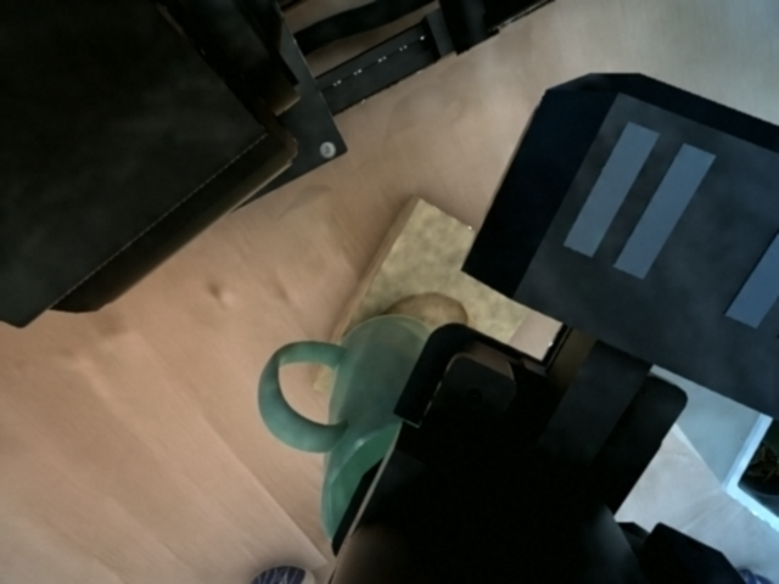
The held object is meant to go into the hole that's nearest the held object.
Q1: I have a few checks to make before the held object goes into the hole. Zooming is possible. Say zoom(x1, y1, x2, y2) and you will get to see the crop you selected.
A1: zoom(210, 160, 490, 440)
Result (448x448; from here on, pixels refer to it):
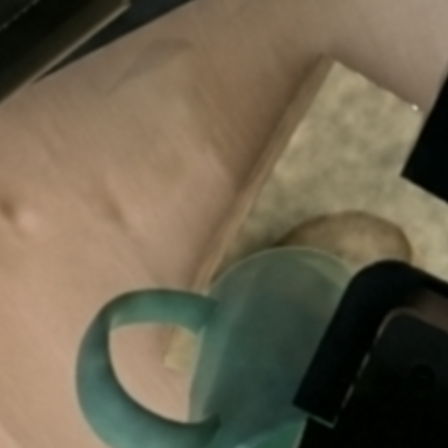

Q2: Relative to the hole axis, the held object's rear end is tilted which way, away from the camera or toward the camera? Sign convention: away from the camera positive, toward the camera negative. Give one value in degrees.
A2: +1

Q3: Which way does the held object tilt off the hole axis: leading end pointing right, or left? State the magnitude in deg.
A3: Left, 1°

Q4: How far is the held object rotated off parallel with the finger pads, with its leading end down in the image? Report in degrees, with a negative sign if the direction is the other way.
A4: -3

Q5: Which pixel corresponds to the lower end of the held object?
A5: (285, 325)

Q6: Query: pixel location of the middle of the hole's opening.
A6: (340, 294)

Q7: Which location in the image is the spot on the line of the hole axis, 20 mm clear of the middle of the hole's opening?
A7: (352, 320)

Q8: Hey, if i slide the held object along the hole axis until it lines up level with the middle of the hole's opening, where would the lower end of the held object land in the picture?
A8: (282, 313)

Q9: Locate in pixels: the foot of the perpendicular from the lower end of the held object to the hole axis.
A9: (346, 306)

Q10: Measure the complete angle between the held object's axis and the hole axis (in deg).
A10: 1°
